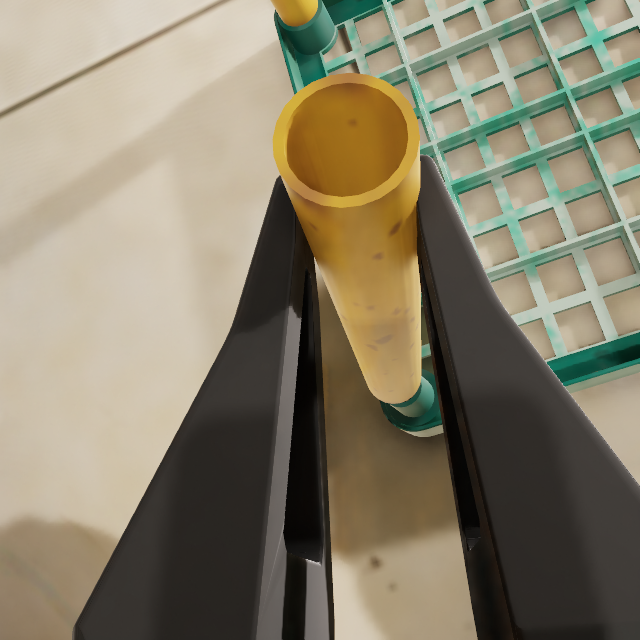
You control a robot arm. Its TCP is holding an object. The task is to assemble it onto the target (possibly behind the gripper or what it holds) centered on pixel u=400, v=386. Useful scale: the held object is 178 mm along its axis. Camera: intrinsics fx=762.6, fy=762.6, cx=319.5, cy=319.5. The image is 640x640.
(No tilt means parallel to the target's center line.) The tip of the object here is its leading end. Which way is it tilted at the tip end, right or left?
left

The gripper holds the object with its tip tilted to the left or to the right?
The tip is tilted to the left.

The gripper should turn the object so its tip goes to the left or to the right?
So the tip goes to the right.

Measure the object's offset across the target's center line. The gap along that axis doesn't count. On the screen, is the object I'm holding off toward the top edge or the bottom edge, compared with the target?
top

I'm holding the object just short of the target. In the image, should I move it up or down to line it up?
down

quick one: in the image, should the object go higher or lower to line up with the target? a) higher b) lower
b
